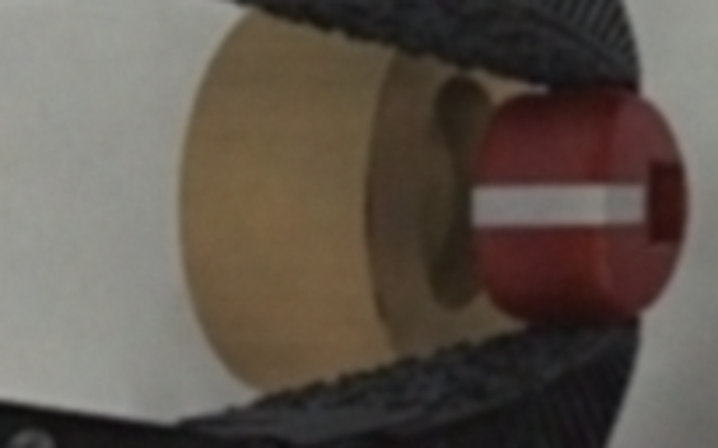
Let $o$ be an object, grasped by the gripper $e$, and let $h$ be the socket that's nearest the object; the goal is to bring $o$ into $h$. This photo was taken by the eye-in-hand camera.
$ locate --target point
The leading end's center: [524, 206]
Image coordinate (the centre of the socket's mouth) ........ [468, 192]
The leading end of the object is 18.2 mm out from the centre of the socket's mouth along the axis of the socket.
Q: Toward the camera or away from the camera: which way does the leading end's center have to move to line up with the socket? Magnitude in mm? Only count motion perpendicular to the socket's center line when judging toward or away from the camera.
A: Away, 24.9 mm
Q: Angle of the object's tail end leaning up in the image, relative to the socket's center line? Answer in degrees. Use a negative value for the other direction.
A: 1
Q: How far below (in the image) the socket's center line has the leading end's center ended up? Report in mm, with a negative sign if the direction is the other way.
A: 2.1
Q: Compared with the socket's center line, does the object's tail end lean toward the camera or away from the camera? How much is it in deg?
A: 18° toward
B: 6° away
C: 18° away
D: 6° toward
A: D
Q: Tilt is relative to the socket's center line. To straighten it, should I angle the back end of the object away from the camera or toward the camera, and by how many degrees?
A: Away from the camera, 6 degrees
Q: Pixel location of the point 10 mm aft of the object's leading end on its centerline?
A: [592, 204]
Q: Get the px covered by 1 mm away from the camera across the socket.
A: 2.6
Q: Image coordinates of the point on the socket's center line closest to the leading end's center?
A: [583, 192]
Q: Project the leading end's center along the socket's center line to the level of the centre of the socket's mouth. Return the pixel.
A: [394, 205]
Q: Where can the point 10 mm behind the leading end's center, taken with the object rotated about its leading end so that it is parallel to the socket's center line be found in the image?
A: [595, 206]
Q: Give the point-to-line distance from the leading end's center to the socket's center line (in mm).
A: 25.0 mm
